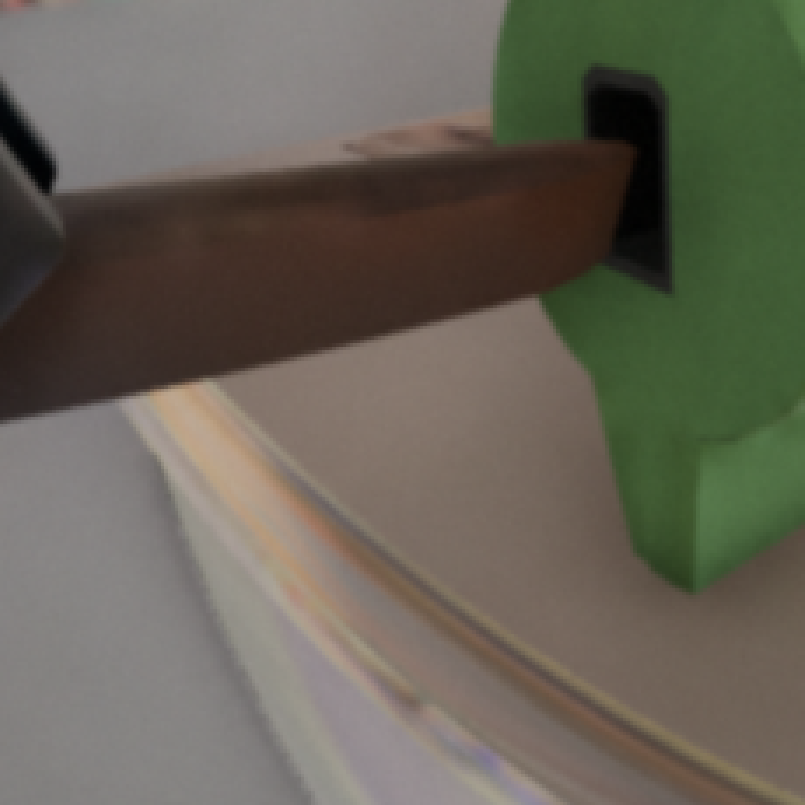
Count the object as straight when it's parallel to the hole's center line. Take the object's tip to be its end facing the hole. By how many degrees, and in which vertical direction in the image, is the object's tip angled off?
2° down
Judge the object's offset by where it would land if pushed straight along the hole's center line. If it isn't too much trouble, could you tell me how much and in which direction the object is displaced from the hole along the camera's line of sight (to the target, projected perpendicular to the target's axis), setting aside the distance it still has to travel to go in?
3.7 mm toward the camera
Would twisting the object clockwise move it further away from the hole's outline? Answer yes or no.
Yes
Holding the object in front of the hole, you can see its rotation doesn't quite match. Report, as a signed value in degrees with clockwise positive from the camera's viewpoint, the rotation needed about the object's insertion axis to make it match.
-23 degrees
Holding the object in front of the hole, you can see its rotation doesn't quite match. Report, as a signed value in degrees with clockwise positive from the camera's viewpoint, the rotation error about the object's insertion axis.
+23 degrees
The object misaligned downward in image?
Yes
